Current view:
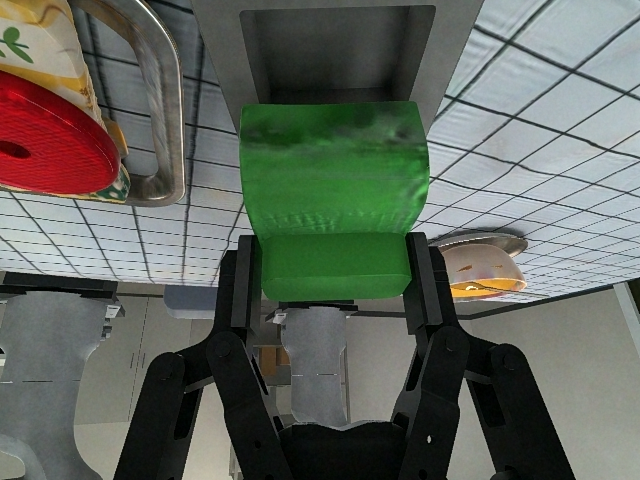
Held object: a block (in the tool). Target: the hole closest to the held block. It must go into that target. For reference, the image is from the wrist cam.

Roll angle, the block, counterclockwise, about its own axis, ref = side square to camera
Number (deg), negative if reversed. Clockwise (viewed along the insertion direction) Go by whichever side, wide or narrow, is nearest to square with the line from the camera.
-4
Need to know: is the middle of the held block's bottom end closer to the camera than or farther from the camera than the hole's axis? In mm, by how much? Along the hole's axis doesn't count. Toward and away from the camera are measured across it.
farther, 16.9 mm
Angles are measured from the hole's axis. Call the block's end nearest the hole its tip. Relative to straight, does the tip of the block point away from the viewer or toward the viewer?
away
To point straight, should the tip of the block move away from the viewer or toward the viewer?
toward
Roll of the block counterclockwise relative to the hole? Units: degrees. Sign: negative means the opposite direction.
-1
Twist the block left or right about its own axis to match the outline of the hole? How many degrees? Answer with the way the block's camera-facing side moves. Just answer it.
left, 1°
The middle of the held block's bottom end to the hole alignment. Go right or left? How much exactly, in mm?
right, 4.9 mm
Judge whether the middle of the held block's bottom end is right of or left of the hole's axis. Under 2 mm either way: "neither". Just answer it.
left
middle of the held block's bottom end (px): [327, 160]
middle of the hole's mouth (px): [334, 86]
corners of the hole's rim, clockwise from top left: [236, 10], [438, 4], [398, 136], [267, 140]
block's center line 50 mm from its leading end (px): [332, 263]
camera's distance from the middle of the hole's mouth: 15.8 cm
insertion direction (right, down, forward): [-0.03, -0.93, 0.38]
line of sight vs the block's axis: 49°
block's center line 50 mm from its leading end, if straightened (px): [331, 267]
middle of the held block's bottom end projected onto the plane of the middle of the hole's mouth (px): [325, 116]
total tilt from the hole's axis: 6°
